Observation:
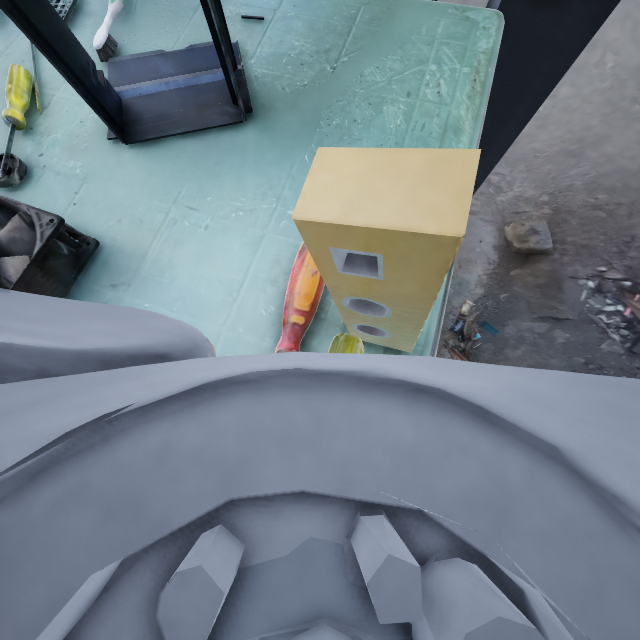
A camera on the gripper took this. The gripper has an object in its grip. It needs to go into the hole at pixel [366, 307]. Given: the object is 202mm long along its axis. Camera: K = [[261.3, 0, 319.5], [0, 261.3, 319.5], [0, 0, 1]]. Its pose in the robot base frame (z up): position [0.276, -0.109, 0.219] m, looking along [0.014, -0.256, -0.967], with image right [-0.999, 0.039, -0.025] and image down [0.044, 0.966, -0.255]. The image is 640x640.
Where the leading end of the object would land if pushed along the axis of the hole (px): [356, 314]
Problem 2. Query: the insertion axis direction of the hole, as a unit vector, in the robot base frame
[-0.33, -0.94, 0.00]
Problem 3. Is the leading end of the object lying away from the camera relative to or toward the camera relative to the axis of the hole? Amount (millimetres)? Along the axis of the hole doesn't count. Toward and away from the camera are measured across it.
Away, 15.6 mm
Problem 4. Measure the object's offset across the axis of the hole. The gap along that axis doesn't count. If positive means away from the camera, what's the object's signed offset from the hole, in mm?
+15.6 mm
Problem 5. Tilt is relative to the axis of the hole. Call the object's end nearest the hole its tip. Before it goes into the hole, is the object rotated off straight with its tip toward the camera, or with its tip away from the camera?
It's rotated with its tip away from the camera.
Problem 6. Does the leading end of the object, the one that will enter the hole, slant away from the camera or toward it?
away
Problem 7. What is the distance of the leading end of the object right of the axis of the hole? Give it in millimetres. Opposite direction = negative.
-4.2
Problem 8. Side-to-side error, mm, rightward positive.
-4.2 mm
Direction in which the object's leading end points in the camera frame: [0.31, -0.91, 0.28]
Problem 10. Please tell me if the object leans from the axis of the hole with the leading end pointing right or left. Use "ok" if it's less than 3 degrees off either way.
ok
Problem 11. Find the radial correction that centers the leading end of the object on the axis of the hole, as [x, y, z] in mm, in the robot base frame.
[-3.3, 1.2, 15.8]
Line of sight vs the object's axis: 75 degrees
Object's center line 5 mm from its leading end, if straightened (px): [347, 345]
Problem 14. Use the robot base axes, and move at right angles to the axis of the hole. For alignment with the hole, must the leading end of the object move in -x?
Yes
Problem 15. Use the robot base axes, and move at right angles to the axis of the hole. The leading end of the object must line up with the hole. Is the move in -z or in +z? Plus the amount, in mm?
+z, 15.8 mm
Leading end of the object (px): [350, 337]
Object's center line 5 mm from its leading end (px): [347, 345]
